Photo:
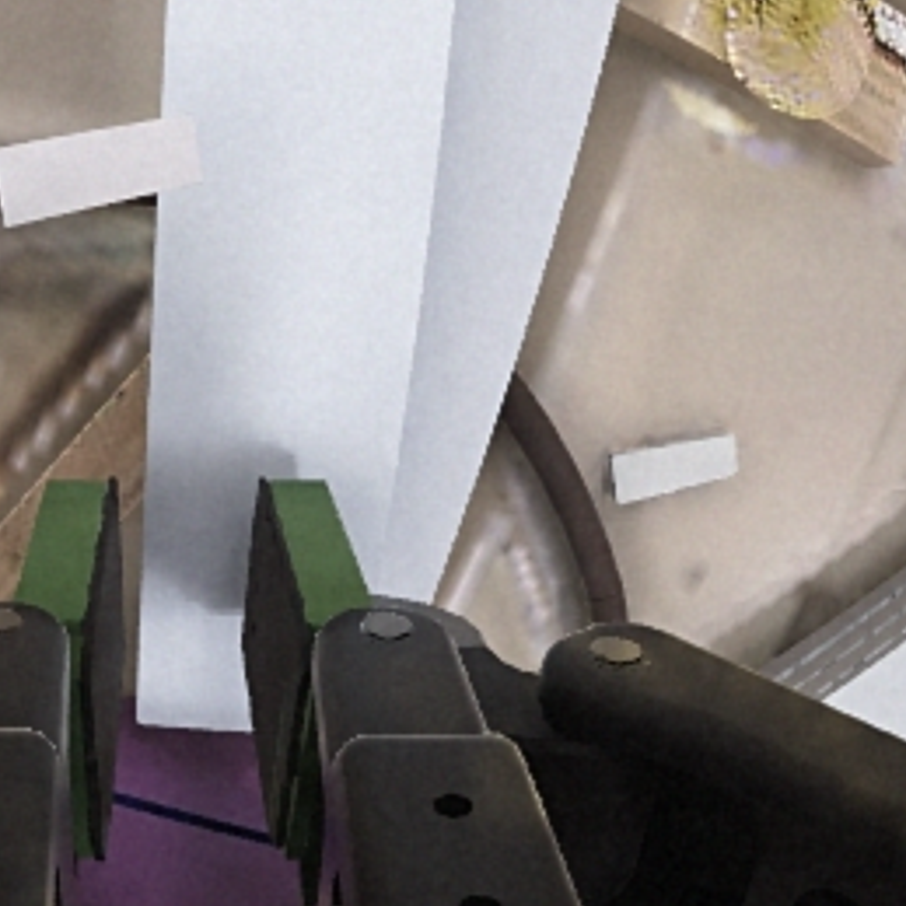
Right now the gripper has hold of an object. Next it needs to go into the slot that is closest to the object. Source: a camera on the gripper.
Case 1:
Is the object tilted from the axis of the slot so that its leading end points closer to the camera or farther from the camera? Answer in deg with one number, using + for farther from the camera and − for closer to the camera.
8

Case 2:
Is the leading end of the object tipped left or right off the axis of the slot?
Right

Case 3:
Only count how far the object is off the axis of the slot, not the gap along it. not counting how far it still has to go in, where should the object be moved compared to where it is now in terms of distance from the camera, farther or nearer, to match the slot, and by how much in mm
nearer, 14.2 mm

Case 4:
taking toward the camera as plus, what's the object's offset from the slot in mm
-14.2 mm

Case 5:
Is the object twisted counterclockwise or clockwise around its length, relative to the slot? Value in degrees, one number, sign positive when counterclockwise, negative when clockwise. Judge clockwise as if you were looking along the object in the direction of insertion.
2

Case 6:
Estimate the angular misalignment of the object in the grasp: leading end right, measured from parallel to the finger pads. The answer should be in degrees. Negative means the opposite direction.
-2

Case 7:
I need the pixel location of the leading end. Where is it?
x=243, y=730

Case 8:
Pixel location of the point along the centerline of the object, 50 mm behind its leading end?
x=271, y=400

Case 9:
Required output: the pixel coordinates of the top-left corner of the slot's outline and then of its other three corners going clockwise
x=105, y=789, x=328, y=848, x=329, y=859, x=103, y=800

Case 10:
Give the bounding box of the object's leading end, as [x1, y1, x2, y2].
[135, 720, 349, 738]

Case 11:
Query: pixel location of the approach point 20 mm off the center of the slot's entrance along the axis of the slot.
x=267, y=706

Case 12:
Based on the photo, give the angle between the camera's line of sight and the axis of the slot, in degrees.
56 degrees

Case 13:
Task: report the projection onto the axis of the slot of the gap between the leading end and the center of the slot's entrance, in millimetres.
7.6 mm

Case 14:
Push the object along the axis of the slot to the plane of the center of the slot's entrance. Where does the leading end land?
x=226, y=771
